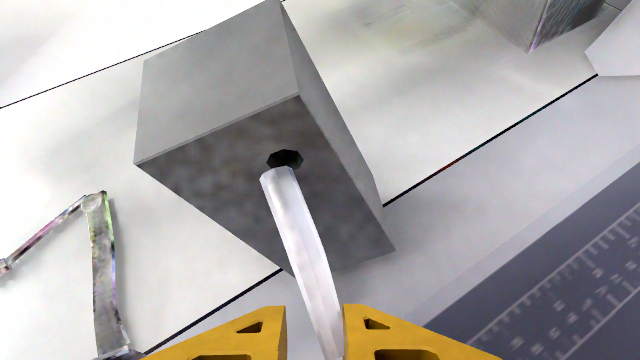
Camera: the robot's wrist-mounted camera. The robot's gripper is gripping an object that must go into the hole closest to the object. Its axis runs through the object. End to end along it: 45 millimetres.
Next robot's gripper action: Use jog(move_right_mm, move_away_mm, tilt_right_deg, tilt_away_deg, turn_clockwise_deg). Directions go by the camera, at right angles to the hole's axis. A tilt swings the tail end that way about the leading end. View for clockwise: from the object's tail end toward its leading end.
jog(2.8, 0.0, -11, -17, 0)
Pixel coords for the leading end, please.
(275, 173)
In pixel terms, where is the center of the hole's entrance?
(285, 161)
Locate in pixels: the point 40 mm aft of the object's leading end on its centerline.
(334, 334)
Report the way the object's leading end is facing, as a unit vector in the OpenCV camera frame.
[-0.35, -0.89, 0.28]
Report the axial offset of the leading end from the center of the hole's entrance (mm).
3.4 mm
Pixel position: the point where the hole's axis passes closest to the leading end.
(286, 171)
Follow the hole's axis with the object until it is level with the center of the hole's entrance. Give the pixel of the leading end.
(274, 163)
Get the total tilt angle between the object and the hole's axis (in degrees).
20°
